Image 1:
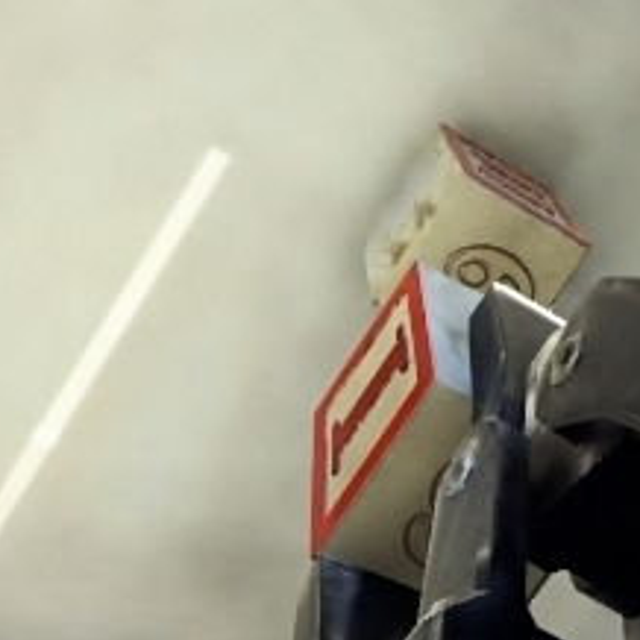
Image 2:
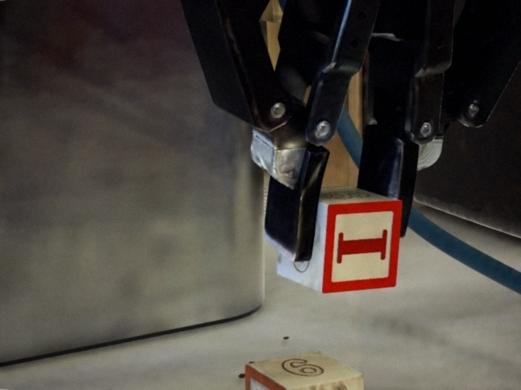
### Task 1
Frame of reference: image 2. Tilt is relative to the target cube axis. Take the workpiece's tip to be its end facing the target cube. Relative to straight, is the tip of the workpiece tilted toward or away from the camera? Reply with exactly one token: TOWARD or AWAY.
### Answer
TOWARD
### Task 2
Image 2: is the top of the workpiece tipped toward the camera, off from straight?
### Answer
no
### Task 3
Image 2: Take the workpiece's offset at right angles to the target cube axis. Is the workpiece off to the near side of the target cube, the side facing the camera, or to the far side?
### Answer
near
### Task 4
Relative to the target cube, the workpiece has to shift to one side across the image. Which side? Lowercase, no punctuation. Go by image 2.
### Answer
left
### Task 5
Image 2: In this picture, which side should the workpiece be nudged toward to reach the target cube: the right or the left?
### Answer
It should be nudged toward the left.
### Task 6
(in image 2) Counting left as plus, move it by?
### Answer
10.6 mm
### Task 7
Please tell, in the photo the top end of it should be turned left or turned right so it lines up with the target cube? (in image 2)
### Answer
left
